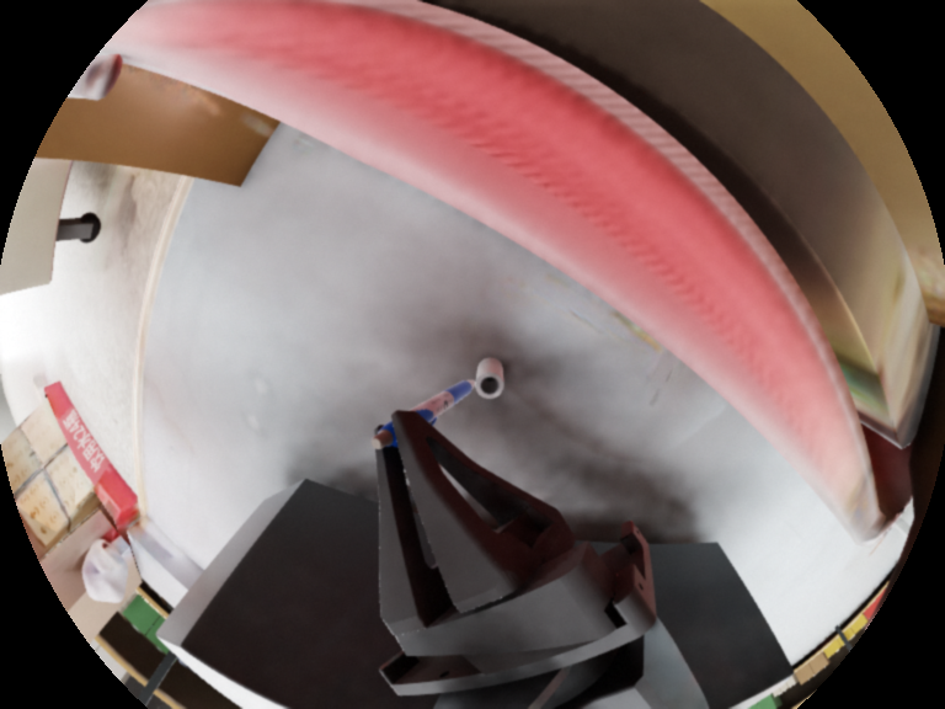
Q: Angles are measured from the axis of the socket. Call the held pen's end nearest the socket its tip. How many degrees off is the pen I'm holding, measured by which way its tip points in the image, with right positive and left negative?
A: 12°

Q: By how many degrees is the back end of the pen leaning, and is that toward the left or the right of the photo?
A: 12°, toward the left.

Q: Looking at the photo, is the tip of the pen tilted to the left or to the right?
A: To the right.

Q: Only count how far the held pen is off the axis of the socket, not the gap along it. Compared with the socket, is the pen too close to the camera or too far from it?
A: Too close

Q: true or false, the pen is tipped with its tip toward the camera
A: false

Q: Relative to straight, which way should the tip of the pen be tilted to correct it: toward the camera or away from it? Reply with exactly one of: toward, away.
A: toward

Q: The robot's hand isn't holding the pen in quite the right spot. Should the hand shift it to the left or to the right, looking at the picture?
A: It should shift it to the right.

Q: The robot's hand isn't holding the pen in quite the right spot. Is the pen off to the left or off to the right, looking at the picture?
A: It's off to the left.
